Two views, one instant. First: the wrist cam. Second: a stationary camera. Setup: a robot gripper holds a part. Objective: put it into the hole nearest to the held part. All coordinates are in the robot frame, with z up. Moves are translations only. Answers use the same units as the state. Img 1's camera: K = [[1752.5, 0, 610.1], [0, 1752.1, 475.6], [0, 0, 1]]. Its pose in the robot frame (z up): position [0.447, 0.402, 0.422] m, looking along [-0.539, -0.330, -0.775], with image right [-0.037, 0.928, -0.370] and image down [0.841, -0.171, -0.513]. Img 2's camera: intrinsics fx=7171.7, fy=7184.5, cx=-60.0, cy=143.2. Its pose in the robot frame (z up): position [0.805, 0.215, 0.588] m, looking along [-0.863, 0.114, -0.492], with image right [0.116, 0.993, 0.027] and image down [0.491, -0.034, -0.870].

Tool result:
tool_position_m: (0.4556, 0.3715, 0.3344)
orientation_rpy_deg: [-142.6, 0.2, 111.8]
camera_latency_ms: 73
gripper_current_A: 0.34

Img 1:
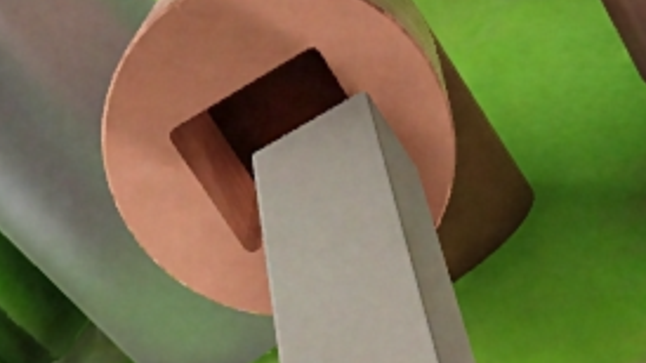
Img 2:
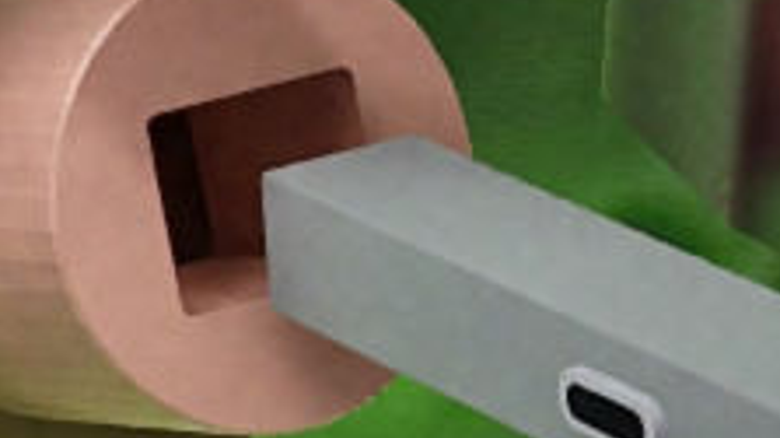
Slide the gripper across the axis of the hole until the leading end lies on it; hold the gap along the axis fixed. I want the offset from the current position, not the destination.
(0.0005, -0.0051, 0.0032)
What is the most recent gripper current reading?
0.34 A
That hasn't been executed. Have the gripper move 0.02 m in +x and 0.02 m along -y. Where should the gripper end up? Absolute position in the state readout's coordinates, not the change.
(0.4756, 0.3515, 0.3344)
